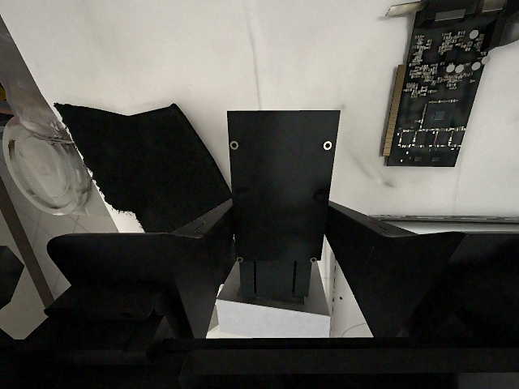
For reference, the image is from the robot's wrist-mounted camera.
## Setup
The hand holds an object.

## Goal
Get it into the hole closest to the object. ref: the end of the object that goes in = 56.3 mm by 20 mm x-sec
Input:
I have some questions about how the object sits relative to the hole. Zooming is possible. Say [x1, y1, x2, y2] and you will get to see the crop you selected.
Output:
[130, 60, 400, 330]
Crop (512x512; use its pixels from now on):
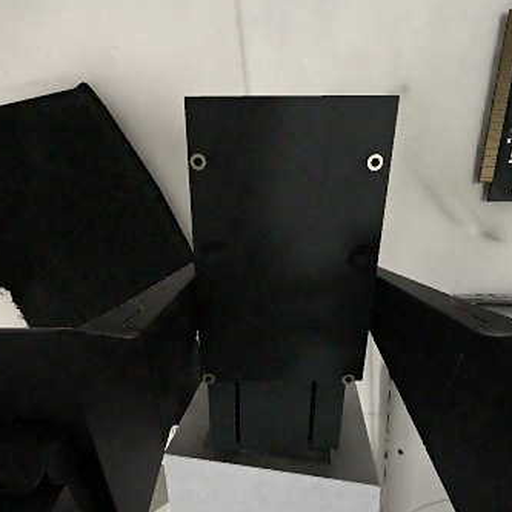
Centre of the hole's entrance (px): (268, 434)
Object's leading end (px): (272, 430)
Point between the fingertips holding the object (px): (273, 276)
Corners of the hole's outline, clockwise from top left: (216, 410), (331, 423), (335, 465), (201, 446)
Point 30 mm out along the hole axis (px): (267, 379)
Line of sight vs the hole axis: 46 degrees
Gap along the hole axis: 2.4 mm
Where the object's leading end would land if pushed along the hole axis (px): (272, 434)

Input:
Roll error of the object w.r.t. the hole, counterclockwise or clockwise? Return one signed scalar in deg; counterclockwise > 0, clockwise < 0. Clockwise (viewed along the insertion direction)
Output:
12

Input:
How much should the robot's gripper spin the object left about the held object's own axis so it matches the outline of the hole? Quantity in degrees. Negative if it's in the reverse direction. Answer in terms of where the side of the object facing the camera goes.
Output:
12

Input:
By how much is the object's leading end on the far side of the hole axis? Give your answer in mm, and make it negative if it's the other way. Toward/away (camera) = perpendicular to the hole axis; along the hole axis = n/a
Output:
0.2

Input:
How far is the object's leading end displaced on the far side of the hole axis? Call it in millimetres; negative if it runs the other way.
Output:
0.2

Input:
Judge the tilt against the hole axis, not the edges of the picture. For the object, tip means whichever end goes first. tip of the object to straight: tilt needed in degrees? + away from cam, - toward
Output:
-4°

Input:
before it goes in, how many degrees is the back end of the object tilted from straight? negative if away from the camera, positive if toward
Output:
+4°

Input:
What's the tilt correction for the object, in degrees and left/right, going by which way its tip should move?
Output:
2° right

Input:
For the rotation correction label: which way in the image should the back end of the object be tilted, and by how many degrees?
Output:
Left, 2°

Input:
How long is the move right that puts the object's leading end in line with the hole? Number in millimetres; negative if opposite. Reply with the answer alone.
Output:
-2.0
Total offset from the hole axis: 2.0 mm
